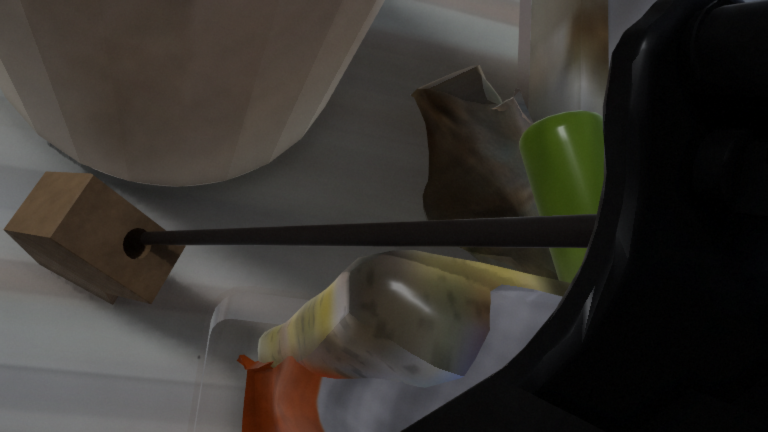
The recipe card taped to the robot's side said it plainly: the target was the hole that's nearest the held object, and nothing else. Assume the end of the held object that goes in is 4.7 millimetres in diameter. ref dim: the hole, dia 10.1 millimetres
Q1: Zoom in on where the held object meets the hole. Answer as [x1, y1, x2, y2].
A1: [110, 160, 210, 260]
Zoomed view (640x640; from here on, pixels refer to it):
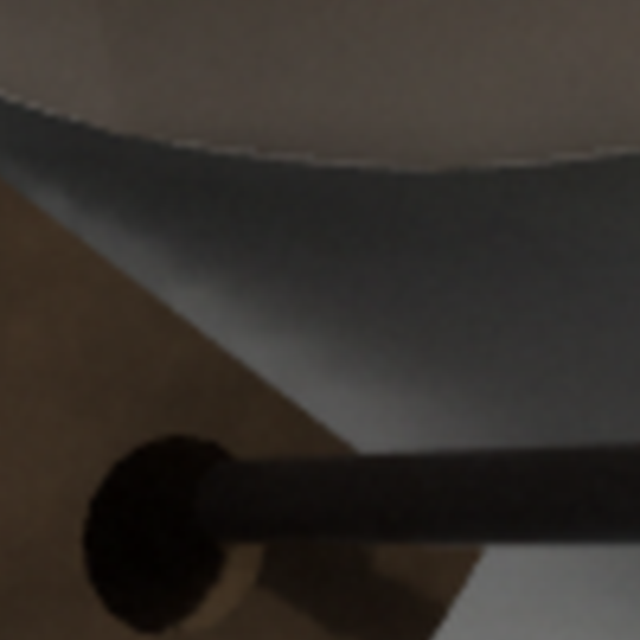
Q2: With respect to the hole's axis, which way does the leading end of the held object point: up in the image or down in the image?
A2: down
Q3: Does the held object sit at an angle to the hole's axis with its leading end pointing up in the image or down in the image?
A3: down
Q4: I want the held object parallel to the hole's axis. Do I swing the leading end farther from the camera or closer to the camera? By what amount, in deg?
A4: 0°
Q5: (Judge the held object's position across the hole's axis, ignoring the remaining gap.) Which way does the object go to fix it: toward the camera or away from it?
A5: Toward the camera, 2.0 mm.
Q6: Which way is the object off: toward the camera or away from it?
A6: Away from the camera, 2.0 mm.
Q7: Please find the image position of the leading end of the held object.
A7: (228, 501)
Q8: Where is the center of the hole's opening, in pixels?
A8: (176, 536)
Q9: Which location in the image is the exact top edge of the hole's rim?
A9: (195, 435)
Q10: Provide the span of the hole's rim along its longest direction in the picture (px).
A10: 203 px
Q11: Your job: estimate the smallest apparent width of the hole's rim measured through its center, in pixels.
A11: 178 px
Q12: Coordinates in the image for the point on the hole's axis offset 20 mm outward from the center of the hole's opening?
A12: (410, 573)
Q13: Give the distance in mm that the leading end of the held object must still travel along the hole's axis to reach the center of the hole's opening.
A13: 0.9 mm
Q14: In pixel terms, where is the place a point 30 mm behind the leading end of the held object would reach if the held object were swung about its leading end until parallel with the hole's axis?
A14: (593, 555)
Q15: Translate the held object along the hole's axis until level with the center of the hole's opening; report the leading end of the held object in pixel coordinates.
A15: (218, 500)
